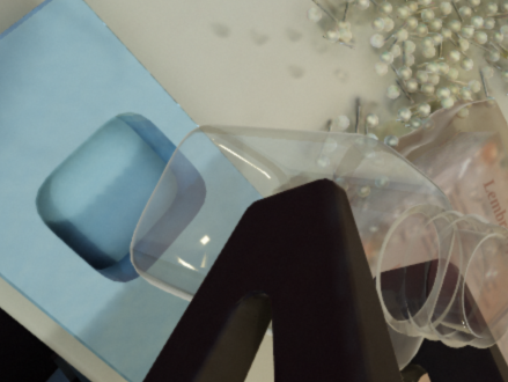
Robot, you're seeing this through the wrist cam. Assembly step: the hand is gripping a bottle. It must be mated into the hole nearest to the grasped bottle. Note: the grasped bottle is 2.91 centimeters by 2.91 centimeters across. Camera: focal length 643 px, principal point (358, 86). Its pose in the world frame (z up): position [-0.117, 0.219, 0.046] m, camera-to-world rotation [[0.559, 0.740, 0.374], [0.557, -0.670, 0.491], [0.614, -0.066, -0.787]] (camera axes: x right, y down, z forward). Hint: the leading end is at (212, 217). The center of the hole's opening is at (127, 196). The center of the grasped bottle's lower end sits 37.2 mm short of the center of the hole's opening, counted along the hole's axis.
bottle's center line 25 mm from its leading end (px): (303, 239)
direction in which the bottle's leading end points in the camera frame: [-0.72, 0.00, 0.69]
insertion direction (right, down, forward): [-0.61, 0.07, 0.79]
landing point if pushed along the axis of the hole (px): (141, 201)
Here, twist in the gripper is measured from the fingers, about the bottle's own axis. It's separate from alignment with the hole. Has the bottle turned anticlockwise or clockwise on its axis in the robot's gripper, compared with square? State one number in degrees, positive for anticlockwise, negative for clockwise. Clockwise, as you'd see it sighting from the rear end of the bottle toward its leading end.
0
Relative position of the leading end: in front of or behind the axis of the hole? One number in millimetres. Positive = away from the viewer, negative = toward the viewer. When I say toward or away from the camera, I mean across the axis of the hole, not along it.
3
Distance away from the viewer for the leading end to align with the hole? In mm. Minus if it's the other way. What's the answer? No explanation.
-3
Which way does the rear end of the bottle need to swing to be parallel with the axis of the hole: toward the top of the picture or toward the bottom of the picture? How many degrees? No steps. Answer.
1° up
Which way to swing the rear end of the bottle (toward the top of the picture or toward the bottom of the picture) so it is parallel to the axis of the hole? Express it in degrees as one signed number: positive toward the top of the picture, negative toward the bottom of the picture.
1
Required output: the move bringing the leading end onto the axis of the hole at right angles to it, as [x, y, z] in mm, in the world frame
[-3.2, -1.2, 0.0]
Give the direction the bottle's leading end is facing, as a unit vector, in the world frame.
[-0.14, -0.06, -0.99]
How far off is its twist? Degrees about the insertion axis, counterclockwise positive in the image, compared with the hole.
+17
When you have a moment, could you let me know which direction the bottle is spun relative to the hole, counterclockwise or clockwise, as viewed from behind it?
Counterclockwise
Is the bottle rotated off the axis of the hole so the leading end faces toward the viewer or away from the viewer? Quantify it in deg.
9° toward
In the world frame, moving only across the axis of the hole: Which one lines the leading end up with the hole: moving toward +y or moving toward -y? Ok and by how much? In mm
1 mm -y
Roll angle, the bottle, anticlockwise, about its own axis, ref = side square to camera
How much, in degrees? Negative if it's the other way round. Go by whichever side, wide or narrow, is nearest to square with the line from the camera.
-11
